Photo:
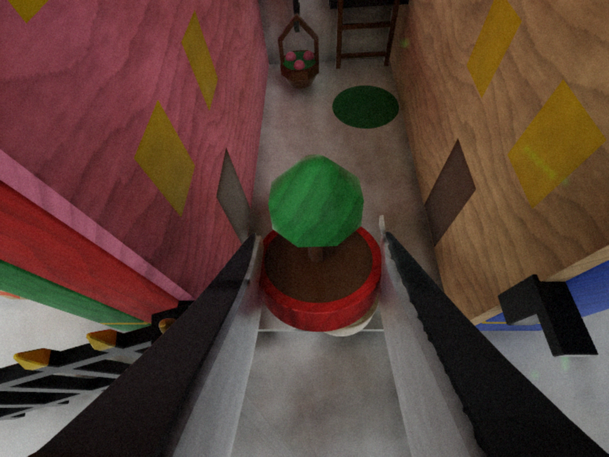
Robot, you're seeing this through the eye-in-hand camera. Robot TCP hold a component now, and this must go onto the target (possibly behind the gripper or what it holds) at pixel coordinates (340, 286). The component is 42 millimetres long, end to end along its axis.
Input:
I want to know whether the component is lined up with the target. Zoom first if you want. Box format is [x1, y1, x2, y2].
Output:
[150, 100, 450, 400]
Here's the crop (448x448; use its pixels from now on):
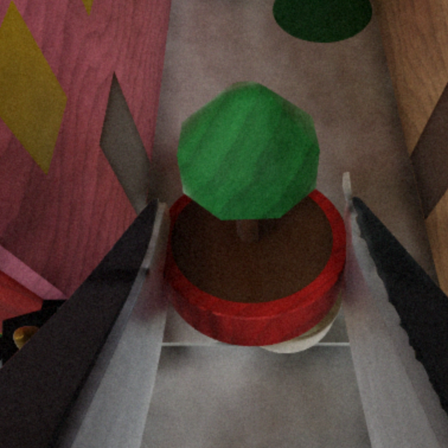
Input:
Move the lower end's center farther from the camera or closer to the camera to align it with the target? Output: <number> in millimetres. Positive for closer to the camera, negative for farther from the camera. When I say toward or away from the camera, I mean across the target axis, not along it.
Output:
-3.4
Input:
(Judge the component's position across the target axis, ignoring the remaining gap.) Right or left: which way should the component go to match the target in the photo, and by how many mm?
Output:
Right, 7.9 mm
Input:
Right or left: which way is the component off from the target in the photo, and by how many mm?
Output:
Left, 7.9 mm
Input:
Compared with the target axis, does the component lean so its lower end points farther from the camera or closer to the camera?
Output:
closer
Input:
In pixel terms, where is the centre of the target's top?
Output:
(285, 279)
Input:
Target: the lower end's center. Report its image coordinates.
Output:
(252, 263)
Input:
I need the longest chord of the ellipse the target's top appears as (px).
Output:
118 px
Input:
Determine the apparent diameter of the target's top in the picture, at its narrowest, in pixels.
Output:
110 px
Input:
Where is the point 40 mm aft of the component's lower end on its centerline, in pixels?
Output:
(245, 103)
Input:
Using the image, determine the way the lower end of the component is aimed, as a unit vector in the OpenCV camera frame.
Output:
[0.06, 0.72, 0.69]
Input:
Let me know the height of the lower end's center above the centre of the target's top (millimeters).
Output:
18.5 mm
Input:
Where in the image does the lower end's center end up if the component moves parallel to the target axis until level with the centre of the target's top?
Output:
(253, 290)
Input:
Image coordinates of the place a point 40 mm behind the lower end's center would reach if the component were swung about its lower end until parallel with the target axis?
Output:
(245, 157)
